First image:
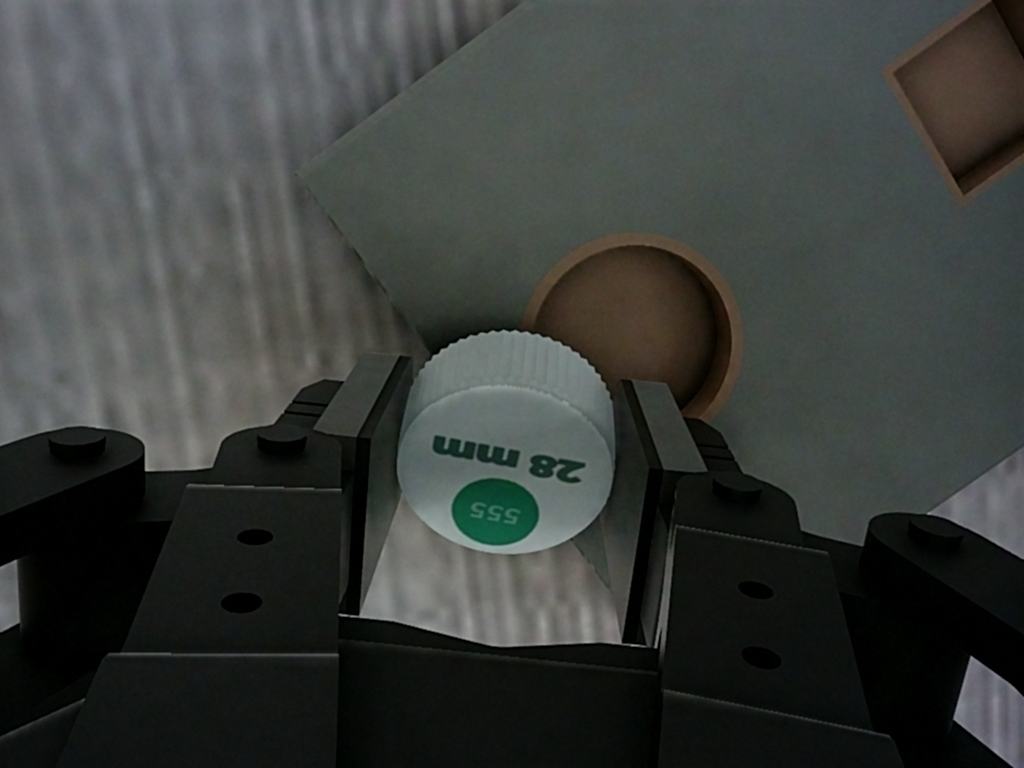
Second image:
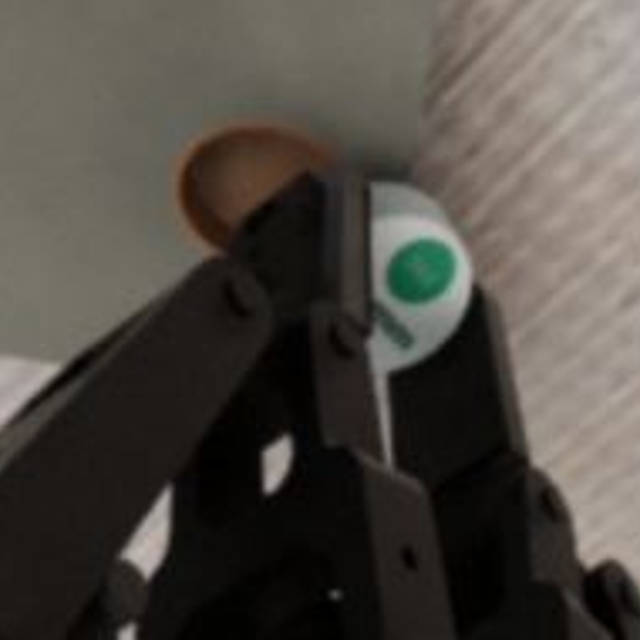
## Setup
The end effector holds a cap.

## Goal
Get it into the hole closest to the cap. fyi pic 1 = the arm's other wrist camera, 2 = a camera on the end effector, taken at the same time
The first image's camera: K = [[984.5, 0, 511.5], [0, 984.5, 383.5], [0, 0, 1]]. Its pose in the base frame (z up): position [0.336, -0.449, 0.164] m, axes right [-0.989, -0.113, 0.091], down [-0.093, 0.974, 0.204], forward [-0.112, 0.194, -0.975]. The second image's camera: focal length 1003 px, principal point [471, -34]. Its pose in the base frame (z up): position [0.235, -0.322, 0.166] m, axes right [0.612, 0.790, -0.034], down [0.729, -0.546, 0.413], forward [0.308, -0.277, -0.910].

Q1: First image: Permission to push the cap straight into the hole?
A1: Not yet. Swing the cap's tail end 8° right and 21° toward the top of the picture, pivoting on its leading end. Move the cap 20 mm right and 9 mm toward the top of the picture. Then push it straight in.
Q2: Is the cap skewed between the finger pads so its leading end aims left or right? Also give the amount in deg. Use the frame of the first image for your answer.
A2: 0°
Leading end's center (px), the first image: [509, 419]
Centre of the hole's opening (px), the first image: [632, 348]
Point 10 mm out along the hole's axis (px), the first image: [646, 359]
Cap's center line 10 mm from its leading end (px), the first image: [506, 460]
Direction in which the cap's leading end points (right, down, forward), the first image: [0.05, -0.54, 0.84]
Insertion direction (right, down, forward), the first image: [-0.09, -0.20, 0.97]
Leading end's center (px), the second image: [371, 259]
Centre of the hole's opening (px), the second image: [264, 199]
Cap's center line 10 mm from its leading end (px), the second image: [384, 289]
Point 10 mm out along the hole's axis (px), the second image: [252, 234]
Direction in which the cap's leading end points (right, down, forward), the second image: [-0.32, -0.25, 0.92]
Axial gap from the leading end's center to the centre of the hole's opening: 7 mm
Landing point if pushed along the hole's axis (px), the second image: [375, 234]
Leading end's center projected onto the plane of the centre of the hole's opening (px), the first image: [505, 409]
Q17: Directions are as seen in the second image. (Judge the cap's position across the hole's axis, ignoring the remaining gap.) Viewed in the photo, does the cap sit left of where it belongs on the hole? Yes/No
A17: No
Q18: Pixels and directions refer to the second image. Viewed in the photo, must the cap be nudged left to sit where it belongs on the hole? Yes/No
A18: Yes
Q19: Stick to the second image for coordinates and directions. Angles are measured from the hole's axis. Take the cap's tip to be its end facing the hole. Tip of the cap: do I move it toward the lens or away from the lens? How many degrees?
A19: Toward the lens, 15°
